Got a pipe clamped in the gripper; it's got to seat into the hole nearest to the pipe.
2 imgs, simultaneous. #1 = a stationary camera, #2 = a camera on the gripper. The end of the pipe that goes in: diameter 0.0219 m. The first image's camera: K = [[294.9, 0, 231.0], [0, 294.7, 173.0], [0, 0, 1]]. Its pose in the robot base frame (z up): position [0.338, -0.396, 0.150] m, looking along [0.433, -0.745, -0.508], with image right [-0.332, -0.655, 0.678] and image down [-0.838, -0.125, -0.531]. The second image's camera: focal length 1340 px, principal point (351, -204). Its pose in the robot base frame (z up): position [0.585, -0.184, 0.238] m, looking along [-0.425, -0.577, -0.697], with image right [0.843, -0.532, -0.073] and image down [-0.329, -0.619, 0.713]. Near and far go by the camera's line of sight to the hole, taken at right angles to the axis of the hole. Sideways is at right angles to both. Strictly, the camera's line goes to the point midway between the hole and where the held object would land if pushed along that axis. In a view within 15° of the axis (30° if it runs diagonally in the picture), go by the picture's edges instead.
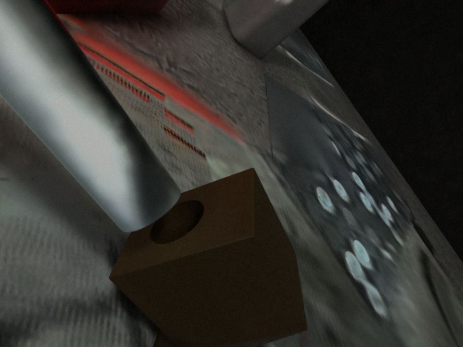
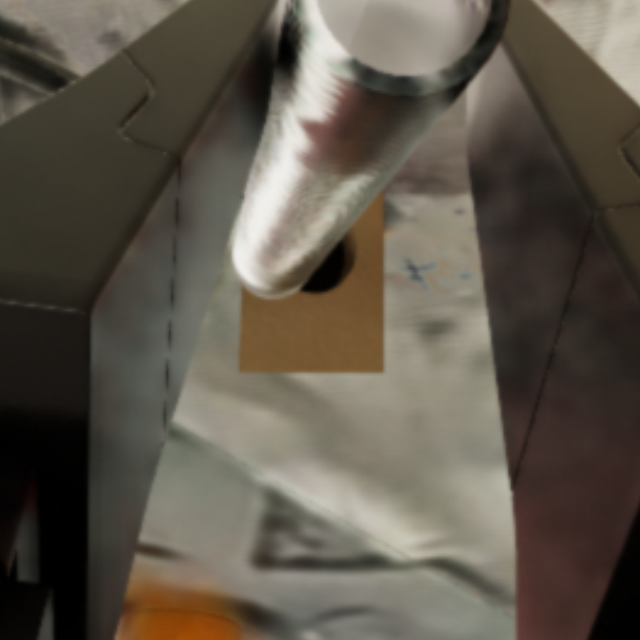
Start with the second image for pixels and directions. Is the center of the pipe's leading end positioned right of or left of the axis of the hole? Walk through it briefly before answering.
Leading end at (273, 254), hole at (315, 248)
Gap along the axis ≈ 14.9 mm
Pushed straight in, it lands at (271, 258)
Its miss has a component of 43.1 px left
Scale that way ≈ 3.64 px/mm
Offset = 43.1 / 3.64 = 11.8 mm
=> Left

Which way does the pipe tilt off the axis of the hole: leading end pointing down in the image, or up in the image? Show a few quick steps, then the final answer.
Leading end at (273, 254)
50 mm back along its center line: (284, 231)
If it were straight, that would be at (280, 240)
The difference has a component of 8.5 px up in the image
At about 4.58 px/mm, that's 8.5 / 4.58 = 1.9 mm
Its tail end leans asin(1.9 / 50) = 2° that way, so its leading end points down in the image
=> Down

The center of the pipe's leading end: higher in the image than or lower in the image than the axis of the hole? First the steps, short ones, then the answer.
Leading end at (273, 254), hole at (315, 248)
Gap along the axis ≈ 14.9 mm
Pushed straight in, it lands at (271, 258)
Its miss has a component of 10.5 px down in the image
Scale that way ≈ 3.85 px/mm
Offset = 10.5 / 3.85 = 2.7 mm
=> Lower

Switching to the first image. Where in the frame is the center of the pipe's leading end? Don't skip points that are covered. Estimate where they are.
(152, 210)

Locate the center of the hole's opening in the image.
(176, 220)

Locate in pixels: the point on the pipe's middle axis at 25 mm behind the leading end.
(102, 146)

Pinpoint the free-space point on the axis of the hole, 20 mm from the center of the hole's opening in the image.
(147, 180)

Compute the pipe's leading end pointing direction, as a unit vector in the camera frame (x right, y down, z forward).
[0.45, 0.77, 0.44]

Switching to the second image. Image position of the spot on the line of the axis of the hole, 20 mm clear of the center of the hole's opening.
(319, 242)

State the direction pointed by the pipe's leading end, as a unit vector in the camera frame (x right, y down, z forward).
[-0.10, 0.41, 0.90]

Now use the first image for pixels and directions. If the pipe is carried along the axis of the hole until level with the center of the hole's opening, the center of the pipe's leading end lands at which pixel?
(176, 241)
